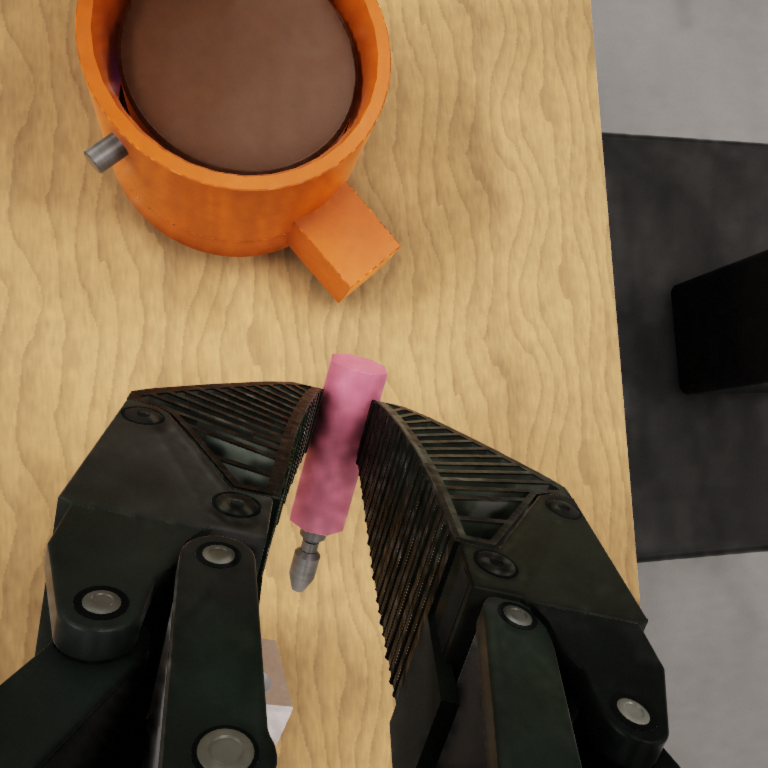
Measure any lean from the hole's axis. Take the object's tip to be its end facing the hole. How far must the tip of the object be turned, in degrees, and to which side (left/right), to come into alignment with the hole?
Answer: 7 degrees, left

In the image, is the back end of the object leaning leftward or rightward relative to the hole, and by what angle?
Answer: Leftward, 7°

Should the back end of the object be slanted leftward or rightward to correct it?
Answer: It should be slanted rightward.

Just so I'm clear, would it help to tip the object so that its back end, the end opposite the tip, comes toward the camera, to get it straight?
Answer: No

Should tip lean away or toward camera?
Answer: toward

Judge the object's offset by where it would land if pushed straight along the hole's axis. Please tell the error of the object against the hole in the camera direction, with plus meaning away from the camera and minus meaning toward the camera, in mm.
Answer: -2.3 mm
